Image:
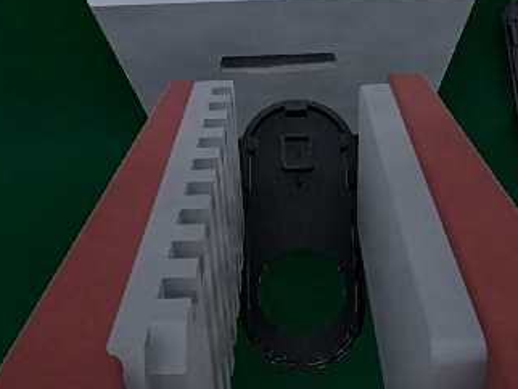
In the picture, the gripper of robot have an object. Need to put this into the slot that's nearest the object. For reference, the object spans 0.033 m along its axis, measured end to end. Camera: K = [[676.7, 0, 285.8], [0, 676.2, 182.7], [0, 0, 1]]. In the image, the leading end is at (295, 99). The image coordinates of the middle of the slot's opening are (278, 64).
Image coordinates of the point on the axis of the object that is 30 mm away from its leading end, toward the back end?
(303, 344)

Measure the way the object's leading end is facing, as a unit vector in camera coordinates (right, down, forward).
[-0.02, -0.95, 0.31]

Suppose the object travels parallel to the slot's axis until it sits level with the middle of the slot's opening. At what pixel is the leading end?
(294, 50)

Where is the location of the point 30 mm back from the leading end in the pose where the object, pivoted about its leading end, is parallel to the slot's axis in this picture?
(304, 344)

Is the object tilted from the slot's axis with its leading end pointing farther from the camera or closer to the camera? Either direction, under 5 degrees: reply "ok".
ok

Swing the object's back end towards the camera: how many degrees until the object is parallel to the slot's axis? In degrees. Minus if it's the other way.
0

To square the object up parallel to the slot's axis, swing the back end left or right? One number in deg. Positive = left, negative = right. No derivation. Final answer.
0

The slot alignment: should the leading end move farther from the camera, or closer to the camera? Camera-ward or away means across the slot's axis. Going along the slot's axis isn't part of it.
farther
